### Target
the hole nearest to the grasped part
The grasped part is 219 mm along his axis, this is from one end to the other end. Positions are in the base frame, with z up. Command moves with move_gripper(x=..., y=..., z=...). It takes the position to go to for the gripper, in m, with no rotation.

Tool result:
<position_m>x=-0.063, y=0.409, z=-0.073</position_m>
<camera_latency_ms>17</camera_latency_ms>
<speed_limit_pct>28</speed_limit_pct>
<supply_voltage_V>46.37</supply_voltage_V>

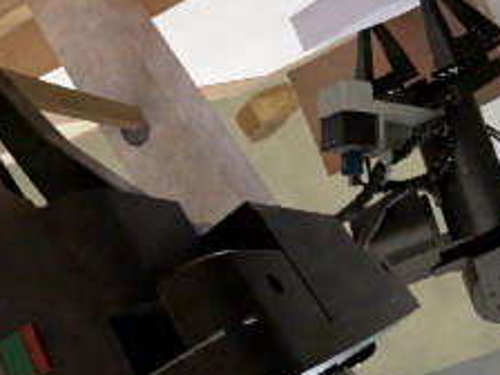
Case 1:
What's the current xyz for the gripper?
x=-0.063, y=0.409, z=-0.073

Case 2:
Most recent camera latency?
17 ms
